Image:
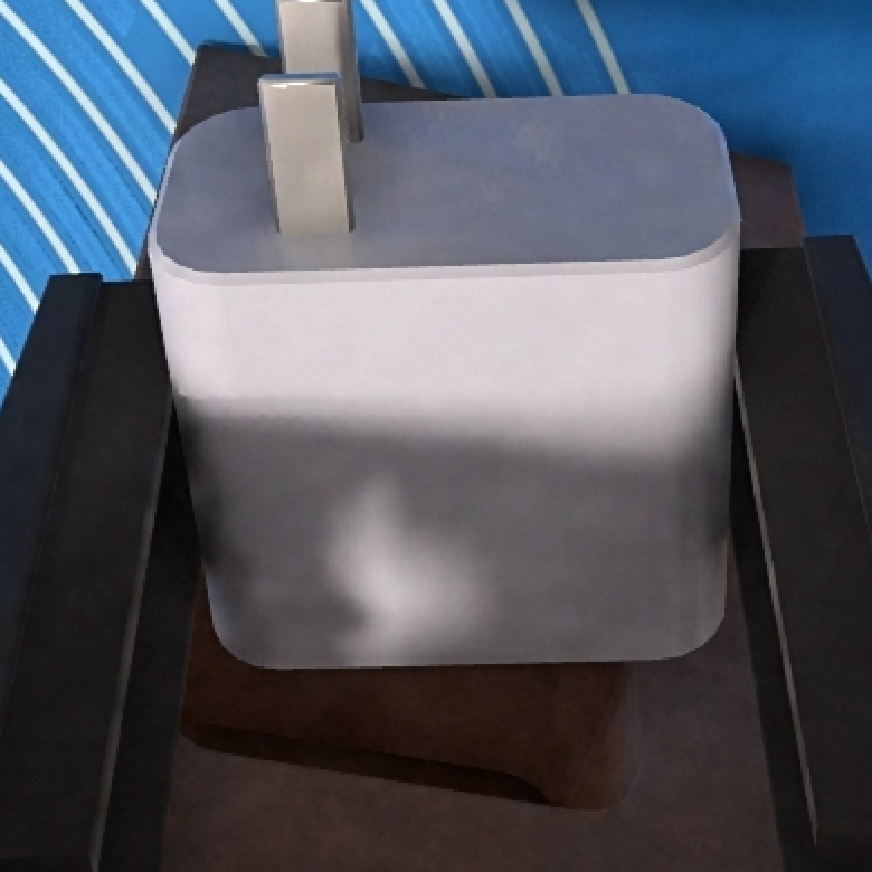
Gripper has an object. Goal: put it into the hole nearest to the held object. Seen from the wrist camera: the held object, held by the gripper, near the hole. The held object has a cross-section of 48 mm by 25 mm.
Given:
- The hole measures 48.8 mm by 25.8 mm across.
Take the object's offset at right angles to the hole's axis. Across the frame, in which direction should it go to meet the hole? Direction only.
left

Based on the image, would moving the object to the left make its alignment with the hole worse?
No

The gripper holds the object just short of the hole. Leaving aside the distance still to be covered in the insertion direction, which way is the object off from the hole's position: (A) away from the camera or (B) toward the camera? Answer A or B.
A

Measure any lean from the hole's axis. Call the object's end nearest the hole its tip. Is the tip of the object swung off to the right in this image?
Yes.

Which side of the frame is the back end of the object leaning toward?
Left
